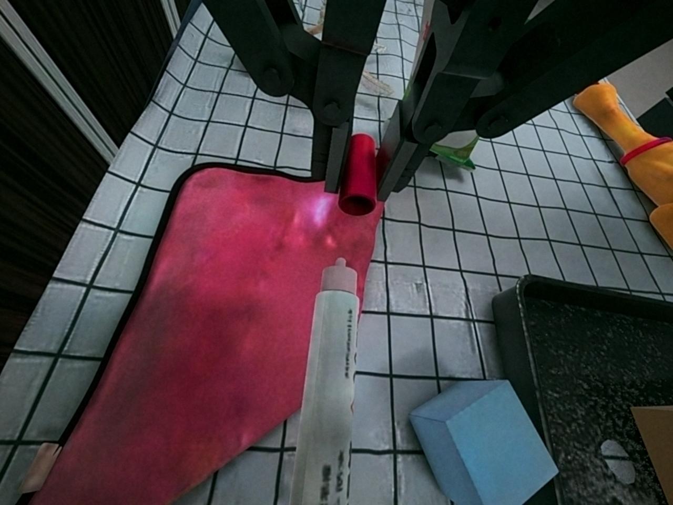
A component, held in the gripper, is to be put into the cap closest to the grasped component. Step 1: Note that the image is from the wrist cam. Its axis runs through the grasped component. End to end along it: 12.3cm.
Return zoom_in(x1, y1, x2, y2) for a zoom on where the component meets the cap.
zoom_in(220, 120, 460, 360)
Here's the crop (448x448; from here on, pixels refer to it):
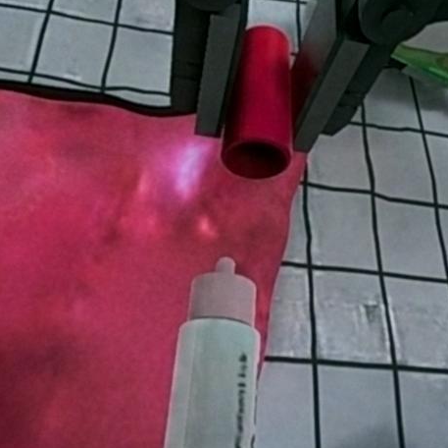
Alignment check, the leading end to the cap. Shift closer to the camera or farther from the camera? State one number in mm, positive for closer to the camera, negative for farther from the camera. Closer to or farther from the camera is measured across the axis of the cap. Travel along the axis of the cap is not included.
-2.1
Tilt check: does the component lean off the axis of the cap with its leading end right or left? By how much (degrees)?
right, 0.4 degrees
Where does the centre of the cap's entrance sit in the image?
(255, 161)
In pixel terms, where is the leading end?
(226, 257)
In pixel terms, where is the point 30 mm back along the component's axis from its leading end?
(212, 413)
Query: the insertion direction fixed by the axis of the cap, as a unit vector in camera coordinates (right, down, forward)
[0.08, -0.90, 0.44]
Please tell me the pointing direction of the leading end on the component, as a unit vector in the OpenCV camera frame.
[0.09, -0.89, 0.45]
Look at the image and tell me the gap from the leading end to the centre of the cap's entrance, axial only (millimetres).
25.7 mm
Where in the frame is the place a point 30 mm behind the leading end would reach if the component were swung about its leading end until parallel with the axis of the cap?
(213, 413)
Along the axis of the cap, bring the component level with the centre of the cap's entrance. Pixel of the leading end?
(234, 154)
